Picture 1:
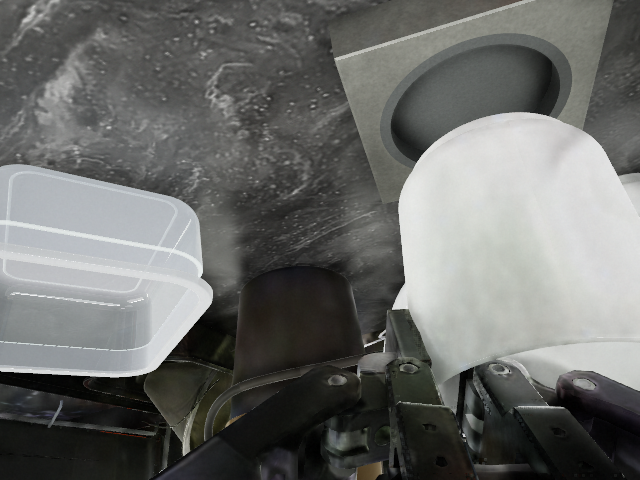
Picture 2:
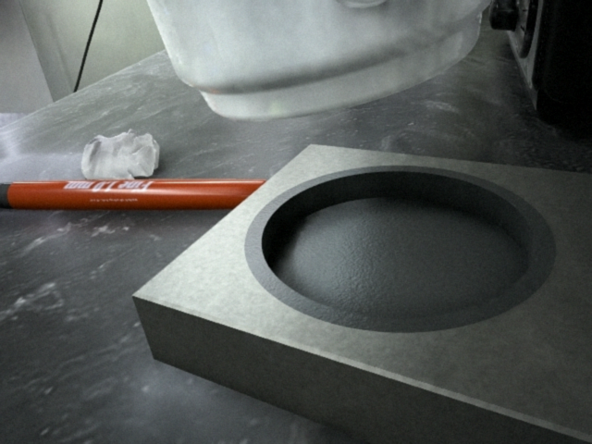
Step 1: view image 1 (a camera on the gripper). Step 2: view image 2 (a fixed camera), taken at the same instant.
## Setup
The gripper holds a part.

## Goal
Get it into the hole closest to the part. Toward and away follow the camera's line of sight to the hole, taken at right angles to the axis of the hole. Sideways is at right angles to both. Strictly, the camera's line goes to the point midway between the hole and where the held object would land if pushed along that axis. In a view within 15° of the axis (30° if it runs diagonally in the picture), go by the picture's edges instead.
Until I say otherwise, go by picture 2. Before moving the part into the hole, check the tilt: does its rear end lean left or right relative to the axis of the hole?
Left
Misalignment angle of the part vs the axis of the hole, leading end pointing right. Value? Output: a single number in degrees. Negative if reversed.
9
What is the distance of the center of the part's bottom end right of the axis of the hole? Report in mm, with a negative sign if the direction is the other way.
-13
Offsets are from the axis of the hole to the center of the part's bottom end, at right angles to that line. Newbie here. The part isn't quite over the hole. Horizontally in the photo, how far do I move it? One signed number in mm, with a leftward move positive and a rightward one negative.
-13 mm
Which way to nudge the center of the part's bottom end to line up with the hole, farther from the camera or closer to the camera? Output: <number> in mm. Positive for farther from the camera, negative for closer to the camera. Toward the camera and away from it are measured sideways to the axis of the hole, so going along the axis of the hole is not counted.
-2
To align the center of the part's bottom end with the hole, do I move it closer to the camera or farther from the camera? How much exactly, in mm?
2 mm closer
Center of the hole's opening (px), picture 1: x=472, y=114
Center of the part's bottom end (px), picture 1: x=493, y=178
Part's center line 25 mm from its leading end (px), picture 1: x=507, y=227
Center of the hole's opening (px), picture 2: x=391, y=227
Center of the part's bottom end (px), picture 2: x=338, y=70
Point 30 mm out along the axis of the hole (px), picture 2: x=391, y=131
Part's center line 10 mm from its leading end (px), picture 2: x=329, y=30
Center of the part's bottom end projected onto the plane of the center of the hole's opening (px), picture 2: x=346, y=225
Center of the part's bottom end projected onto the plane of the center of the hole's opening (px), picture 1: x=465, y=96
